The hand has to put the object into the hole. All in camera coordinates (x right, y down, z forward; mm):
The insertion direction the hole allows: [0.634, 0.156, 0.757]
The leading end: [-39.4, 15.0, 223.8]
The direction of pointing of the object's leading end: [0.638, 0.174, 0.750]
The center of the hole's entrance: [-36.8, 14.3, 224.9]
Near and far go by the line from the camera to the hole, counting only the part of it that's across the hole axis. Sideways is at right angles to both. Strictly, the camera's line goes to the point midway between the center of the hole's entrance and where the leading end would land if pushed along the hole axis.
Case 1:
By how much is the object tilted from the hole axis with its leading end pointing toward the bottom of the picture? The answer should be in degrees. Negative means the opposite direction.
1

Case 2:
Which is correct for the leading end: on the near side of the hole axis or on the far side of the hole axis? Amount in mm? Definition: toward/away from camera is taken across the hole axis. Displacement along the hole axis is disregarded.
far side, 1.2 mm

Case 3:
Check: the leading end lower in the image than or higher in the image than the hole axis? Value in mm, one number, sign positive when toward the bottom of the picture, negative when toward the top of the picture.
1.2

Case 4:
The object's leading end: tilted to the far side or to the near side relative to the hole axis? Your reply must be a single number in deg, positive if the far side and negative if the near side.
0
